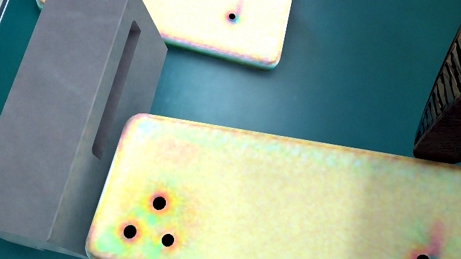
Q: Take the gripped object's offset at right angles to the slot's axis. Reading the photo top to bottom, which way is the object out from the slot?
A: Toward the bottom

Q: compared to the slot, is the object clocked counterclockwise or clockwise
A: clockwise

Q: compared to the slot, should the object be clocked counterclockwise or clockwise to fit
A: counterclockwise

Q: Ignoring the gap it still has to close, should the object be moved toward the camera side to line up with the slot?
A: No

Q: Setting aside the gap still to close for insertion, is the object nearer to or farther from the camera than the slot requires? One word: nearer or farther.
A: nearer
